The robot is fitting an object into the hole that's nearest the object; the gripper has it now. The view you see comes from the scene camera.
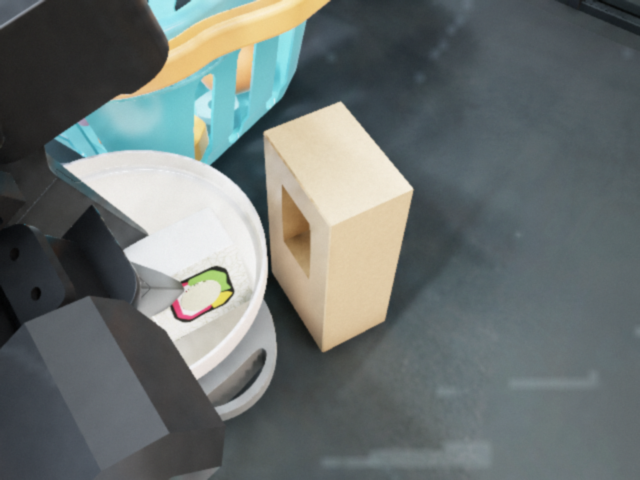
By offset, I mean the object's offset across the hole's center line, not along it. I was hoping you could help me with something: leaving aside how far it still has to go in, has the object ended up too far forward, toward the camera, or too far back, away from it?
back

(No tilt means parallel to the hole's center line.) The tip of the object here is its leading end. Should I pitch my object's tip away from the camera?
Yes.

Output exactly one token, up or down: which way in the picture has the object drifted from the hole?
up

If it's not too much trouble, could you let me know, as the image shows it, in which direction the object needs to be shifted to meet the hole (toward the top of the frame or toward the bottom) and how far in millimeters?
Toward the bottom of the frame, 3.1 mm

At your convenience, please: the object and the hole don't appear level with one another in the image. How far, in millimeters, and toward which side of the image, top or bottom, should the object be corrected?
Toward the bottom, 3.1 mm

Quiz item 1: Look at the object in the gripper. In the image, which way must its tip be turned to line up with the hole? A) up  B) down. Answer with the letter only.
B

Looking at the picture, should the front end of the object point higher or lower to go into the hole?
lower

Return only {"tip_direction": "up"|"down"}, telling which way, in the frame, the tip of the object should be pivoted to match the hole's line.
{"tip_direction": "down"}
